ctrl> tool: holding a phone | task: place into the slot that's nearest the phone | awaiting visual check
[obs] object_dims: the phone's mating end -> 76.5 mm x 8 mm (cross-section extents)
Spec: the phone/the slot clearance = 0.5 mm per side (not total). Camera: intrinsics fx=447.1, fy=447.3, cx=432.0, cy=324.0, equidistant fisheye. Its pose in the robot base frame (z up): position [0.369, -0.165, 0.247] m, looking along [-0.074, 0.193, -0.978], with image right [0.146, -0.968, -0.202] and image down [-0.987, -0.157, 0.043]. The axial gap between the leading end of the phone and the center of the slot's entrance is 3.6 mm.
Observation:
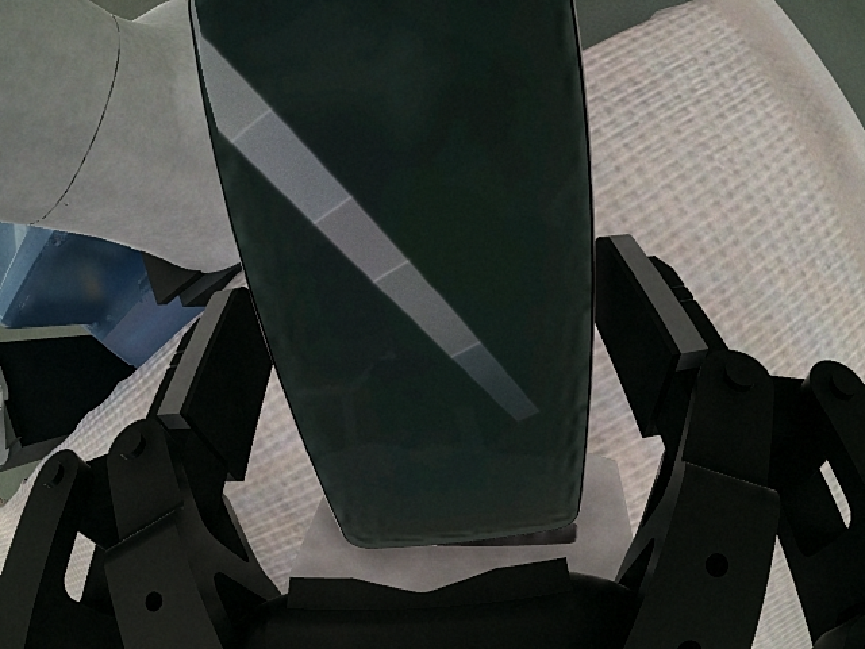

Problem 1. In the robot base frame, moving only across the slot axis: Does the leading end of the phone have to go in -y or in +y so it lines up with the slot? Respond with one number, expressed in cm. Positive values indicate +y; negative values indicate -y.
0.1
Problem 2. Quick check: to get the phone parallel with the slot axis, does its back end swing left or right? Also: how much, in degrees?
Left, 1°
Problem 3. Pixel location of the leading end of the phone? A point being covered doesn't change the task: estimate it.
[462, 535]
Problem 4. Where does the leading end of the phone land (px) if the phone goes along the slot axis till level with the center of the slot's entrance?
[463, 542]
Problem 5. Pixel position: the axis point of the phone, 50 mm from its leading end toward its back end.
[443, 419]
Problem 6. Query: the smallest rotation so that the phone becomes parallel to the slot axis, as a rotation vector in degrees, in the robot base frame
[0, 0, 1]
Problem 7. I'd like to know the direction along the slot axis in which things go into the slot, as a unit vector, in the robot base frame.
[-0.88, -0.20, -0.42]
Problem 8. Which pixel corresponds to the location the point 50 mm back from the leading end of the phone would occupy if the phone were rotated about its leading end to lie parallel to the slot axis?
[440, 419]
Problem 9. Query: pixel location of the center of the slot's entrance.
[461, 535]
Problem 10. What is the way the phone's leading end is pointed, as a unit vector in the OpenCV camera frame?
[0.14, 0.89, 0.44]
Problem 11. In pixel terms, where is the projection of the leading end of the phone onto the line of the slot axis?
[460, 529]
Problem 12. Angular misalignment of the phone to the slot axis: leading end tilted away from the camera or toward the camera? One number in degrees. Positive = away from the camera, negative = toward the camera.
0
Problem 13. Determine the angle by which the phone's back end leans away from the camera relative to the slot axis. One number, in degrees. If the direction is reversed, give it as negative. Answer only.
0
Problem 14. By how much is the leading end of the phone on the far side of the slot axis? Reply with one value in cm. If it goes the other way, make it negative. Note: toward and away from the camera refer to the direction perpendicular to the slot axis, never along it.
-0.3
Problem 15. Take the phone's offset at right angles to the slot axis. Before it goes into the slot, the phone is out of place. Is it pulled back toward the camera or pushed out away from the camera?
Pulled back
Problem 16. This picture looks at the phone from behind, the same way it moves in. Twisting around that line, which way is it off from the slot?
Counterclockwise.
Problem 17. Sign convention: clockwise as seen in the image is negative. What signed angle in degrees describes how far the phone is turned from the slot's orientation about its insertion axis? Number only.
9
